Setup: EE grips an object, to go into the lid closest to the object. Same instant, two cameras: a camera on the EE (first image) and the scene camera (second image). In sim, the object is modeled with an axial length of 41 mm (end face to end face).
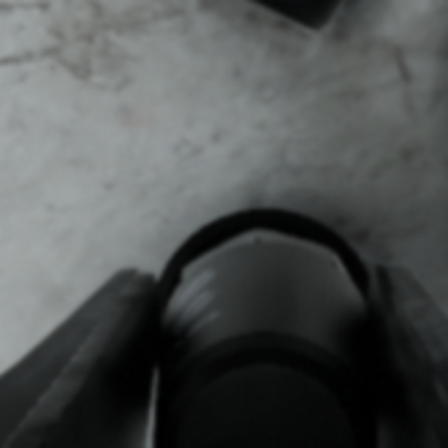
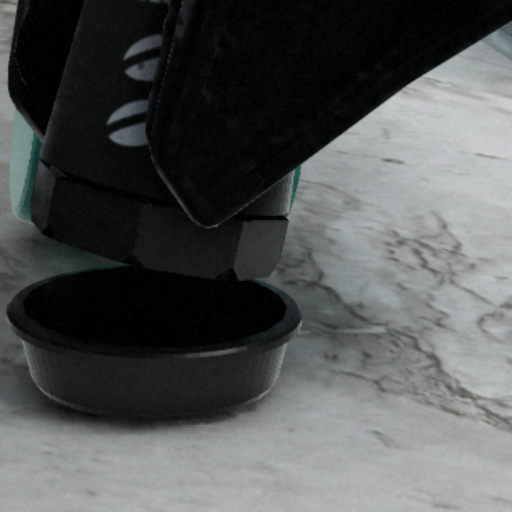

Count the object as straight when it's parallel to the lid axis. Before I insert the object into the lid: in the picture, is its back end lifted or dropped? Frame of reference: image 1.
Dropped
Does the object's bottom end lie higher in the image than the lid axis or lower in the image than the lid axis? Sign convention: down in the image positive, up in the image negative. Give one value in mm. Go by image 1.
-1
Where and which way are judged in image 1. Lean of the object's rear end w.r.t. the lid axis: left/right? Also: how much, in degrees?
0°
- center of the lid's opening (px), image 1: (265, 326)
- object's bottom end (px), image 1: (267, 328)
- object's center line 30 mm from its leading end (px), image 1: (266, 410)
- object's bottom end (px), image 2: (152, 246)
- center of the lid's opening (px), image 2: (156, 304)
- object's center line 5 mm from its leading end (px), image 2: (160, 207)
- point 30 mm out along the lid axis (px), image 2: (159, 66)
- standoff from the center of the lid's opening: 8 mm
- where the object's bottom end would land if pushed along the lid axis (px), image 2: (151, 304)
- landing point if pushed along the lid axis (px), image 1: (267, 322)
